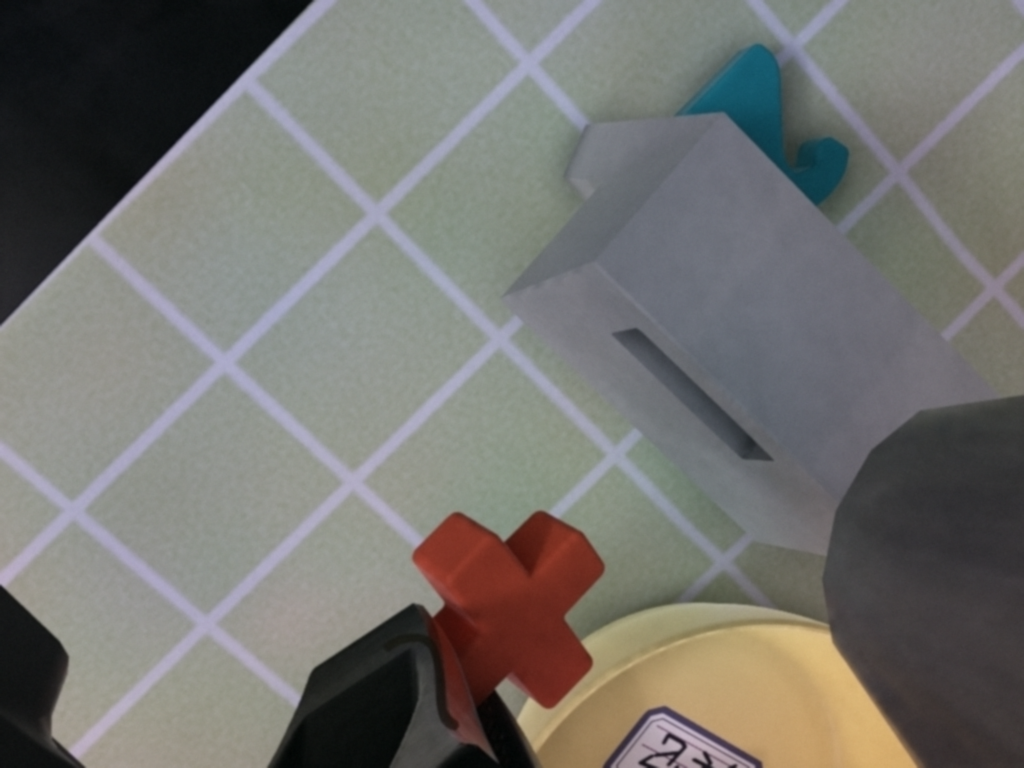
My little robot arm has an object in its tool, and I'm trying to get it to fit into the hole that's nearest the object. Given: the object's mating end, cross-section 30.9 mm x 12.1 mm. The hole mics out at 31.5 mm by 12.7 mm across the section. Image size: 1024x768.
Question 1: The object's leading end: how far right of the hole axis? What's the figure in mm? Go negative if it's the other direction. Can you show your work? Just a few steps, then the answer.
Leading end at (574, 536), hole at (691, 396)
Gap along the axis ≈ 29.7 mm
Pushed straight in, it lands at (690, 395)
Its miss has a component of 1.7 px left
Scale that way ≈ 6.21 px/mm
Offset = 1.7 / 6.21 = 0.3 mm
So: -0.3

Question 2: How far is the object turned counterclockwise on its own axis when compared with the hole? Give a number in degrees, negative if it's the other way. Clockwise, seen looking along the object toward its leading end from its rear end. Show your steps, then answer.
Across its leading end, its midline runs from (559, 515) to (589, 556)
Matched to the hole, that would run from (554, 513) to (594, 558)
So it's rolled about 22° clockwise
So: -22

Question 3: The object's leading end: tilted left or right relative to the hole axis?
right

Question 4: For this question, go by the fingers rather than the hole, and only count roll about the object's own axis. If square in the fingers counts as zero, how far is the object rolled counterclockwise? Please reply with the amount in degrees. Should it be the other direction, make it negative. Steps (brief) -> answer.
Across its leading end, its midline runs from (559, 515) to (589, 556)
Square in the fingers, that would run from (557, 514) to (591, 557)
So it's rolled about 8° clockwise
So: -8

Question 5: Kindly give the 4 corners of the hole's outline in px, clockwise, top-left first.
(609, 333), (637, 327), (776, 461), (741, 459)

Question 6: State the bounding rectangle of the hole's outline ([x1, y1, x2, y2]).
[609, 327, 776, 461]

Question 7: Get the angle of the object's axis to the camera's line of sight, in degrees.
78°

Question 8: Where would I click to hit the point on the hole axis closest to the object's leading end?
(576, 537)

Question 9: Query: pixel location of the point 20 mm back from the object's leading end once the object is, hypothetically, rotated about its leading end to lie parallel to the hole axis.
(493, 635)

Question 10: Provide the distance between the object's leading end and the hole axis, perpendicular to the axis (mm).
0.5 mm
